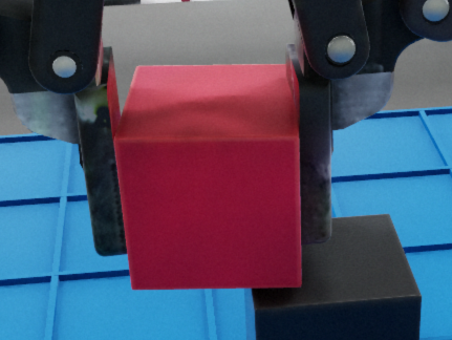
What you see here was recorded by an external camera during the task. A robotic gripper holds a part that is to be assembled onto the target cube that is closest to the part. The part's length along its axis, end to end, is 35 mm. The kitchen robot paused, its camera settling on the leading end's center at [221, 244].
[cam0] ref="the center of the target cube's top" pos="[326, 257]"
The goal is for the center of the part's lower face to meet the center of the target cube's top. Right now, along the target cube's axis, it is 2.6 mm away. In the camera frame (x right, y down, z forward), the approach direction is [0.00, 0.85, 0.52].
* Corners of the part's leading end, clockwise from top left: [150, 205], [300, 202], [301, 288], [131, 291]
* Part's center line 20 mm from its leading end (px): [216, 163]
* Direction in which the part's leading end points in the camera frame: [0.00, 0.85, 0.53]
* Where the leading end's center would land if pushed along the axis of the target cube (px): [221, 254]
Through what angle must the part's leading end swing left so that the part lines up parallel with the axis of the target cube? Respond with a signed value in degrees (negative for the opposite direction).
0
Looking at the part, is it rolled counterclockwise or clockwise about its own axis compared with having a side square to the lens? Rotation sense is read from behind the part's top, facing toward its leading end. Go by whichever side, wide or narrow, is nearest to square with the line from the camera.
Clockwise
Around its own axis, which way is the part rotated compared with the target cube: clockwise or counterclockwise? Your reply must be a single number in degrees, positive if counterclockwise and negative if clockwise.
-7
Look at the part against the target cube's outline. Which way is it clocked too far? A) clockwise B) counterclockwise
A
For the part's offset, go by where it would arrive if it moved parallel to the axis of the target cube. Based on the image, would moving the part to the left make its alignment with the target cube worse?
Yes
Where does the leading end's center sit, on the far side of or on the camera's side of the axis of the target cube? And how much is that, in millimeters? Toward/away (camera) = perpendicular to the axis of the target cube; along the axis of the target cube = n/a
3 mm to the far side
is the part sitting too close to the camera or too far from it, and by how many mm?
too far from the camera, 3 mm
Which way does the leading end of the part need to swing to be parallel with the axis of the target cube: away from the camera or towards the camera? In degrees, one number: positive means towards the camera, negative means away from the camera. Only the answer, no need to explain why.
1
